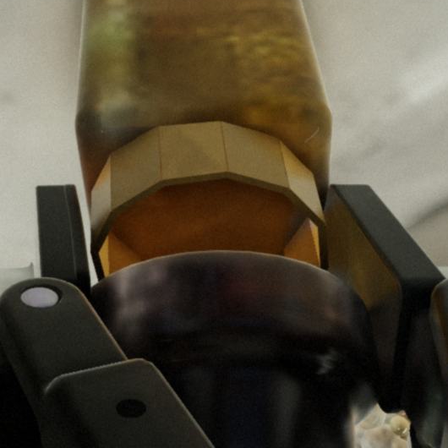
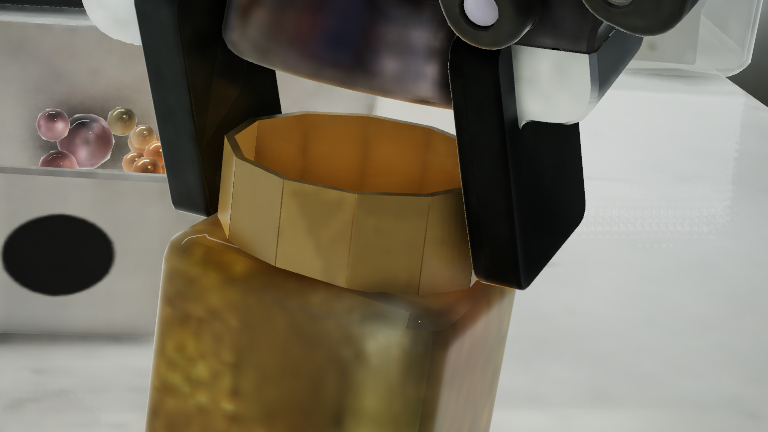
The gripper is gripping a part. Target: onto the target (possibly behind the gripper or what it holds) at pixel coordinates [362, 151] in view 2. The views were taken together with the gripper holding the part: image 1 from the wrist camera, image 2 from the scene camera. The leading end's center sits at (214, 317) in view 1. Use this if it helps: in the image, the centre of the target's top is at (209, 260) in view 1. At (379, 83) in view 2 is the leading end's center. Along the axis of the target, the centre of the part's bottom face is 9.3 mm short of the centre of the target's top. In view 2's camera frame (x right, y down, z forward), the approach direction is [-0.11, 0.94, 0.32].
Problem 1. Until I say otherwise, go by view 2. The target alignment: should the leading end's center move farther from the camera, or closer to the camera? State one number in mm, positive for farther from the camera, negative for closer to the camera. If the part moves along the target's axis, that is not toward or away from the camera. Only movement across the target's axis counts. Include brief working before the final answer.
View 2: leading end at (379, 83), target at (362, 151)
View 1: leading end at (214, 317), target at (209, 260)
Let g be the gap along the axis, d the offset away from view 2's camera, and s the offset to the right in view 2
s ≈ 1.2 mm
In view 2 it looks 9.8 mm out along the axis: 0.96 g + 0.29 d = 9.8
In view 1 it looks 9.1 mm out along the axis: 0.73 g + 0.65 d + 0.21 s = 9.1
Solving: g = 9.2 mm, d = 3.3 mm
Final answer: -3.3
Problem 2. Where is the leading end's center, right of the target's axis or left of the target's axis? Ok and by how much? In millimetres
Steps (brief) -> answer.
Leading end at (379, 83), target at (362, 151)
Gap along the axis ≈ 9.3 mm
Pushed straight on, it lands at (371, 146)
Its miss has a component of 8.5 px right
Scale that way ≈ 7.06 px/mm
Offset = 8.5 / 7.06 = 1.2 mm
Final answer: 1.2 mm right
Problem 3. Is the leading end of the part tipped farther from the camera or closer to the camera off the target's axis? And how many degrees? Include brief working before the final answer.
Leading end at (379, 83)
10 mm back along its center line: (393, 13)
If it were straight, that would be at (387, 13)
The difference has a component of 2.7 px farther from the camera
At about 1.62 px/mm, that's 2.7 / 1.62 = 1.7 mm
Its back end leans asin(1.7 / 10) = 10° that way, so its leading end points closer to the camera
Final answer: 10° closer
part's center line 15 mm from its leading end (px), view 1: (221, 406)
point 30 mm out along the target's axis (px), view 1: (227, 416)
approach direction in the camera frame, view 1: [0.06, -0.62, 0.78]
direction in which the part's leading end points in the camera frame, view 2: [-0.20, 0.97, 0.16]
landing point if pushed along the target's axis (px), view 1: (209, 274)
